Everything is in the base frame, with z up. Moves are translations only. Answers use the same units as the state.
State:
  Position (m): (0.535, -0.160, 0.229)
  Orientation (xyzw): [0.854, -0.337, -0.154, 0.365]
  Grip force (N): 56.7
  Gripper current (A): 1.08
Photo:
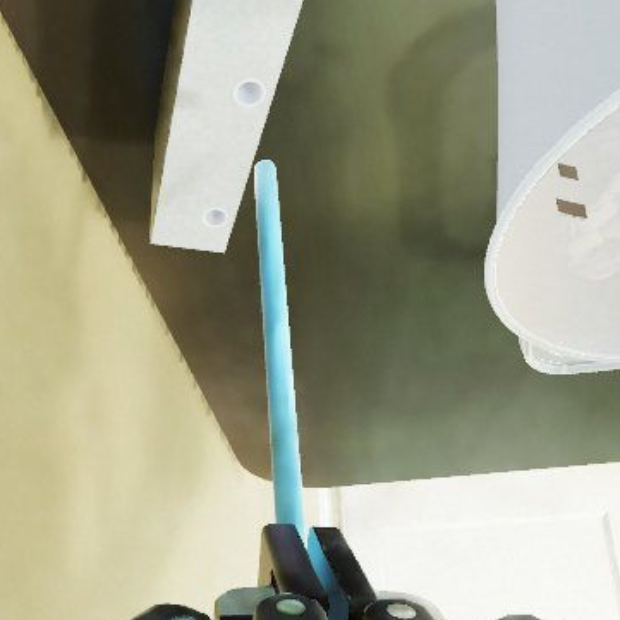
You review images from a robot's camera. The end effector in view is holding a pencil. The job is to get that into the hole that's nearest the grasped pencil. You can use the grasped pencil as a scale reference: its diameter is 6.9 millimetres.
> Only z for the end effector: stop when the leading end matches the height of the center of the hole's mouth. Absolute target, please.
(0.535, -0.160, 0.201)
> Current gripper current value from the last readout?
1.08 A
